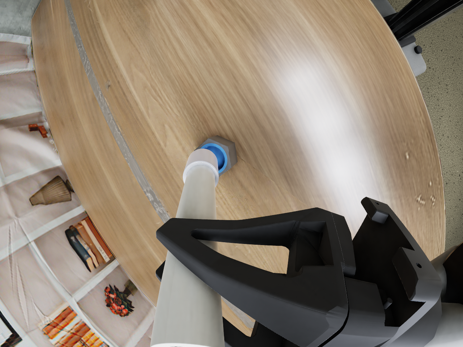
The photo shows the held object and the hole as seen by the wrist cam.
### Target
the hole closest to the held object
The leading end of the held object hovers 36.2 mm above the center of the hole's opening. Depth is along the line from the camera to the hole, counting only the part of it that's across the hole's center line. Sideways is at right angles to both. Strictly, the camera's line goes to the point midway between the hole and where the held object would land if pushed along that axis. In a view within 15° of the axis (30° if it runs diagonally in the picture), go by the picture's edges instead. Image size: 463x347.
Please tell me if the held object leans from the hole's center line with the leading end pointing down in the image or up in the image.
up

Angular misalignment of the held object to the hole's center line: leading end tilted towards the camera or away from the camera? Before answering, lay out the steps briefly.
Leading end at (202, 162)
50 mm back along its center line: (200, 181)
If it were straight, that would be at (180, 176)
The difference has a component of 12.0 px towards the camera
At about 0.94 px/mm, that's 12.0 / 0.94 = 12.8 mm
Its rear end leans asin(12.8 / 50) = 15° that way, so its leading end points away from the camera
Final answer: away

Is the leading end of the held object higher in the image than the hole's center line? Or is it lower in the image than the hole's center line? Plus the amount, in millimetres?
2.2 mm higher

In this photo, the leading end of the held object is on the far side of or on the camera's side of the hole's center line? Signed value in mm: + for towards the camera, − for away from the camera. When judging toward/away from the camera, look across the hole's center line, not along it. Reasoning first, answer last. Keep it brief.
Leading end at (202, 162), hole at (212, 159)
Gap along the axis ≈ 36.2 mm
Pushed straight in, it lands at (214, 155)
Its miss has a component of 3.6 px towards the camera
Scale that way ≈ 0.71 px/mm
Offset = 3.6 / 0.71 = 5.1 mm
Final answer: 5.1

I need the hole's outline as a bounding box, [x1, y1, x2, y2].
[199, 146, 224, 171]

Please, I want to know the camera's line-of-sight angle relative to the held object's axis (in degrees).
20

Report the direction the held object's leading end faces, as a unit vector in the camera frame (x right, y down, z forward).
[-0.09, -0.39, 0.92]
